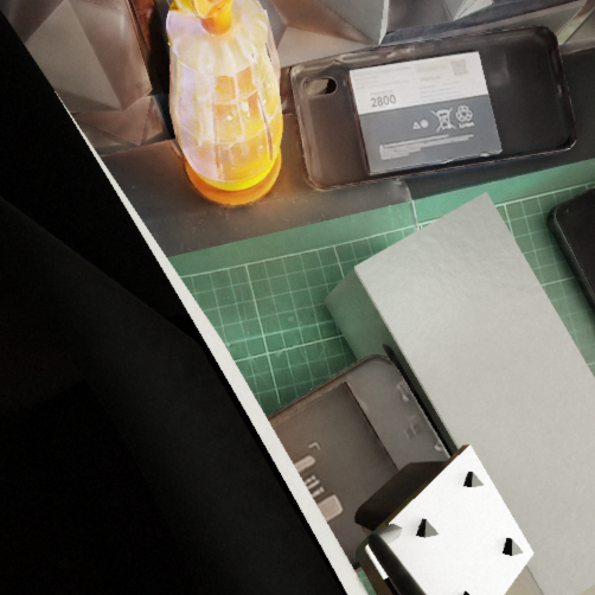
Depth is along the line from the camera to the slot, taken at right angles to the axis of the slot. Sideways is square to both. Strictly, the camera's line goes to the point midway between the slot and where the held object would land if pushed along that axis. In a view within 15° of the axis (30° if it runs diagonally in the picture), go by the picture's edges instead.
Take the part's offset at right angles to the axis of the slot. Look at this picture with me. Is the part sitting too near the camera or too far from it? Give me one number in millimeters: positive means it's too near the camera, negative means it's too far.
+5.2 mm
